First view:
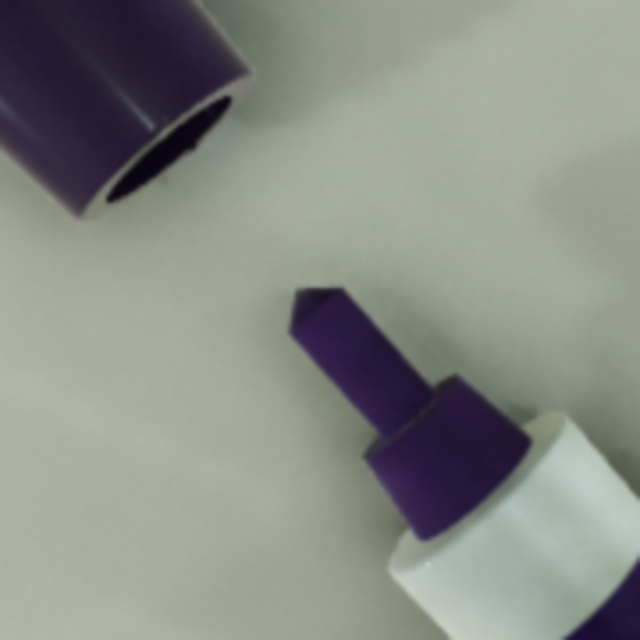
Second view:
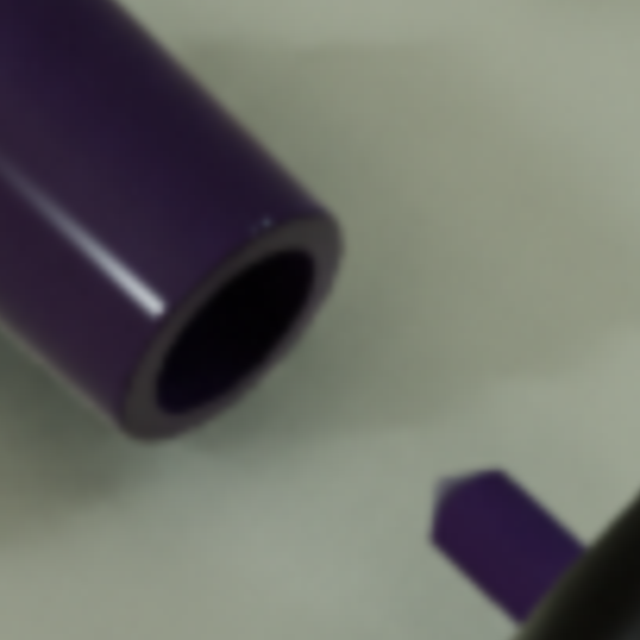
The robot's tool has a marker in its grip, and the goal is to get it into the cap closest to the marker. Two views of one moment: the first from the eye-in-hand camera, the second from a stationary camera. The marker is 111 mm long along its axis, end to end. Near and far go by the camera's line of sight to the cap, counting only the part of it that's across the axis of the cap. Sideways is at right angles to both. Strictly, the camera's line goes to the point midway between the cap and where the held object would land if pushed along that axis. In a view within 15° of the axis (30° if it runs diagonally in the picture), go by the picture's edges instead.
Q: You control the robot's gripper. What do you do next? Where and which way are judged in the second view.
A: It's lined up and straight, so push it straight in.
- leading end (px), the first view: [295, 288]
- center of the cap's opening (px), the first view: [170, 149]
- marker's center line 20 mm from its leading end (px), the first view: [483, 497]
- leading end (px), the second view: [436, 478]
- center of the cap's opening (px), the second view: [235, 331]
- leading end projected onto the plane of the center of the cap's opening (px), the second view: [250, 307]
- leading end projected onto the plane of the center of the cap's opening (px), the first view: [165, 148]
